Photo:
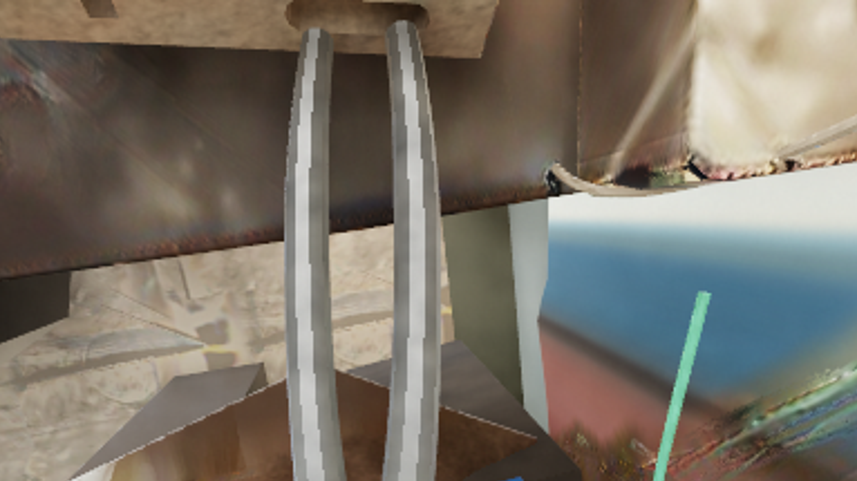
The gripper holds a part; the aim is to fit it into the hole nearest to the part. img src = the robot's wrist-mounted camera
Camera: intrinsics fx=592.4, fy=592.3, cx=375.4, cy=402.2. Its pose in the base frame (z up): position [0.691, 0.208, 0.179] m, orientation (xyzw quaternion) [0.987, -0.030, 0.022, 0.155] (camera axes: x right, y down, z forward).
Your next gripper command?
Tilt the part's tail end 3° to the far side, pivoting on its leading end. Turn it 8° clockwise, as seen from its tail end. Then push it straight in.

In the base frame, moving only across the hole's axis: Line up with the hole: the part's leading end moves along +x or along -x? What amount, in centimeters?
0.0 cm

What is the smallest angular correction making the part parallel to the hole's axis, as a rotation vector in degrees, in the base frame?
[3, 0, 0]

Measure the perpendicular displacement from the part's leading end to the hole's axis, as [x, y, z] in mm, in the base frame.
[-0.3, 0.1, 0.1]

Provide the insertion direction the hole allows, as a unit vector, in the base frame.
[0.07, 0.89, -0.45]

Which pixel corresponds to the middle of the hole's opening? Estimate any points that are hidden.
[357, 18]

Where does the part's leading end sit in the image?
[359, 35]

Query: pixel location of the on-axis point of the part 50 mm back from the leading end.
[361, 250]

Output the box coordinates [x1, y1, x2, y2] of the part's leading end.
[301, 18, 418, 52]

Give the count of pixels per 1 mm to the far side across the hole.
3.7

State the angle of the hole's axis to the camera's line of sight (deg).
48°

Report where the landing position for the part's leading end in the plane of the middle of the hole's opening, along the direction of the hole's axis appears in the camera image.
[359, 18]

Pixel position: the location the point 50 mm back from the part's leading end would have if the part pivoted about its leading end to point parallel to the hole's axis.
[358, 256]
